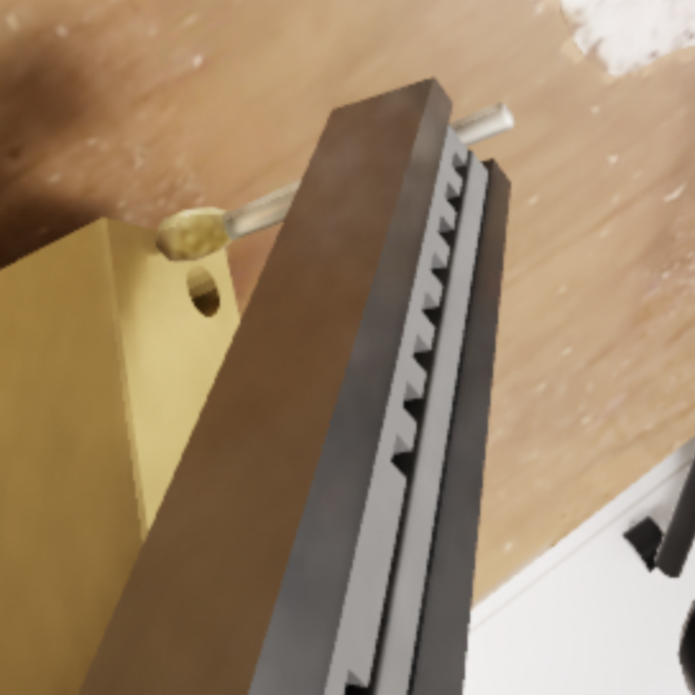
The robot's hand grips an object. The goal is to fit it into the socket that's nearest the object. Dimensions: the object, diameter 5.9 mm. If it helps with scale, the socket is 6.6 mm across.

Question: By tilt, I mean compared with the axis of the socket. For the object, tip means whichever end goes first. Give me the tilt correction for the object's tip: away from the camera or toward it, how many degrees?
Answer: Toward the camera, 4°
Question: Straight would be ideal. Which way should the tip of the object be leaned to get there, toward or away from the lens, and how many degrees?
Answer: Toward the lens, 4°
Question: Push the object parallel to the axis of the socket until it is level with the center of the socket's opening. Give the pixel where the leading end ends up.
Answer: (152, 250)
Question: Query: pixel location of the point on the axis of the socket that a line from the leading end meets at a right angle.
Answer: (213, 286)
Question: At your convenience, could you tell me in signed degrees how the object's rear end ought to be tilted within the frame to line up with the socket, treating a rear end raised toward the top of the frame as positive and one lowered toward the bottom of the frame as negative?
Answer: +3°
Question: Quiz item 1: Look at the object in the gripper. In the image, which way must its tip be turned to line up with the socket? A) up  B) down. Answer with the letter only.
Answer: B
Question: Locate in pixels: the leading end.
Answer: (162, 245)
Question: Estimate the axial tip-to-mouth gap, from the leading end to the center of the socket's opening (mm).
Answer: 1.6
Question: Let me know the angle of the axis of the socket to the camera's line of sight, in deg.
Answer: 57
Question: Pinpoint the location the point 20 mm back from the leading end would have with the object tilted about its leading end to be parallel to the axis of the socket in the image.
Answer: (296, 181)
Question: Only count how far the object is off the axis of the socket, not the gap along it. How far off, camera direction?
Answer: 7.2 mm too close to the camera.
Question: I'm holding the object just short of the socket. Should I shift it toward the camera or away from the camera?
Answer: I should shift it away from the camera.
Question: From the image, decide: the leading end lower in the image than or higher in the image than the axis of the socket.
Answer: higher
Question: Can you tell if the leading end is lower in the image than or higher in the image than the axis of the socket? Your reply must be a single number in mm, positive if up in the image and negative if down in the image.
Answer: 7.0
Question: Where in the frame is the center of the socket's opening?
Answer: (203, 290)
